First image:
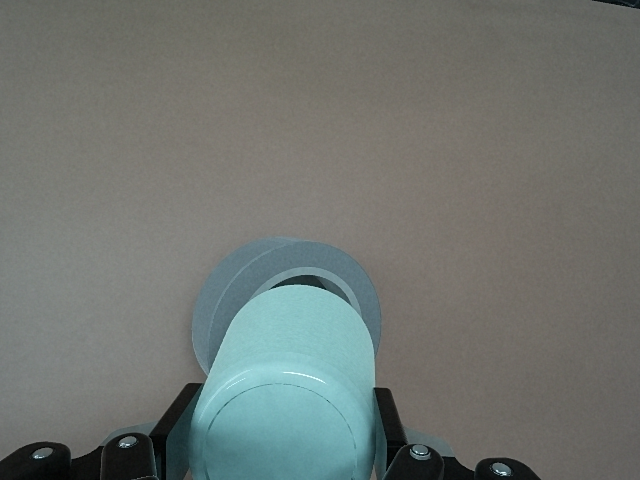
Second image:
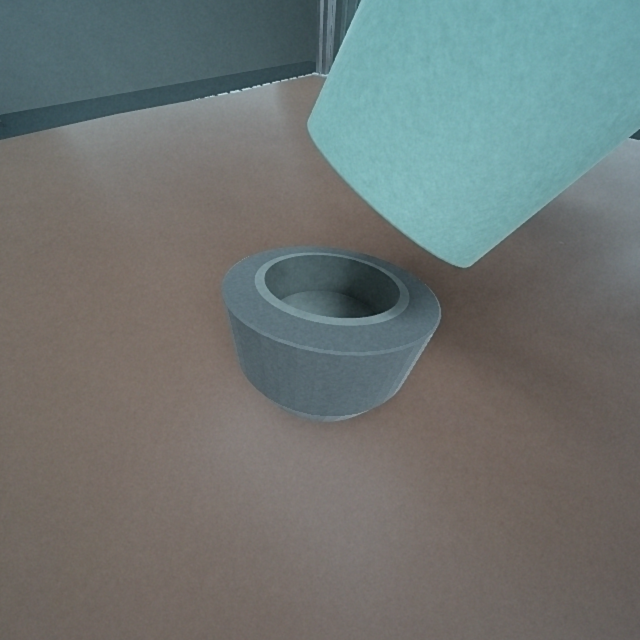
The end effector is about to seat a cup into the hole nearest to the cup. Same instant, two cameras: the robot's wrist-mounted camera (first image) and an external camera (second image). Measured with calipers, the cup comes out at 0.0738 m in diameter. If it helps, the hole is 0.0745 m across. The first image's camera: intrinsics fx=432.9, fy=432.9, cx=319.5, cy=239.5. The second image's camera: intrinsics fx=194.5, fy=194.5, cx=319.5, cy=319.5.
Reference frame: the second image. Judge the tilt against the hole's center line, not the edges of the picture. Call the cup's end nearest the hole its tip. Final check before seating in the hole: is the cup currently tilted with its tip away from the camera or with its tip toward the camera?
It is tilted with its tip 11° away from the camera.
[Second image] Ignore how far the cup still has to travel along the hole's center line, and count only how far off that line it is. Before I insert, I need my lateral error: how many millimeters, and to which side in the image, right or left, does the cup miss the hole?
20.0 mm, right
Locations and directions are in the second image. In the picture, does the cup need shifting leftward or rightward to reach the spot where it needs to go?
It needs shifting leftward.
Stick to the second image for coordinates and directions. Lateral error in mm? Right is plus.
20.0 mm
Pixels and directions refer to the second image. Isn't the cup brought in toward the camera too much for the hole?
Yes
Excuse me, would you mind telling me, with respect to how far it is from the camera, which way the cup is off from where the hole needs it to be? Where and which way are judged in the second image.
Too near the camera
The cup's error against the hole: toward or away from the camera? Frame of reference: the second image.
Toward
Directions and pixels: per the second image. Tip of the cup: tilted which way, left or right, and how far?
26° to the left
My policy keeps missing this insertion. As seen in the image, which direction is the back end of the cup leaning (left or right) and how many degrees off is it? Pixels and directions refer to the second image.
Right, 26 degrees
